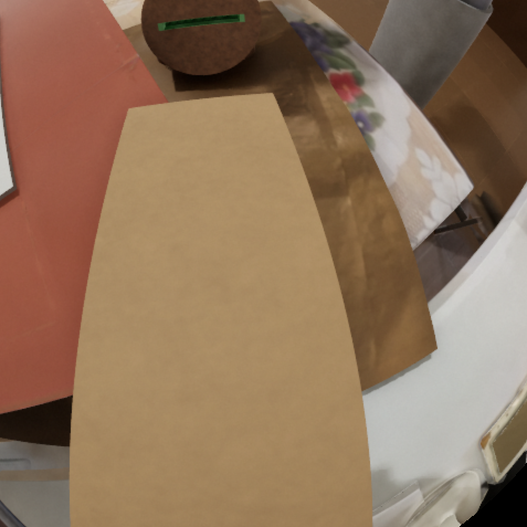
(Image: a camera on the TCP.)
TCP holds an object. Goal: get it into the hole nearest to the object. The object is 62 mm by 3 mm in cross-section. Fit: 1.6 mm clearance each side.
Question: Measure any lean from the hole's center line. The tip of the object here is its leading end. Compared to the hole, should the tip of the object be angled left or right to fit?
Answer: Right.
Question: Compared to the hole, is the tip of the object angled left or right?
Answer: Left.
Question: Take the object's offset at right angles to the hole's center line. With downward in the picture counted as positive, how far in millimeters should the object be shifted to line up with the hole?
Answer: -4.8 mm
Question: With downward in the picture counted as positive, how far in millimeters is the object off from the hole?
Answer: +4.8 mm
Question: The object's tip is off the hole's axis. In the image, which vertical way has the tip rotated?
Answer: Up
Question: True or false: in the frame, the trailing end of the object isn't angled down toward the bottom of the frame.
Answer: False
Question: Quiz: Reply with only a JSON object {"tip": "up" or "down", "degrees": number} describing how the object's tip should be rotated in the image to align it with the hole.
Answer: {"tip": "down", "degrees": 4}
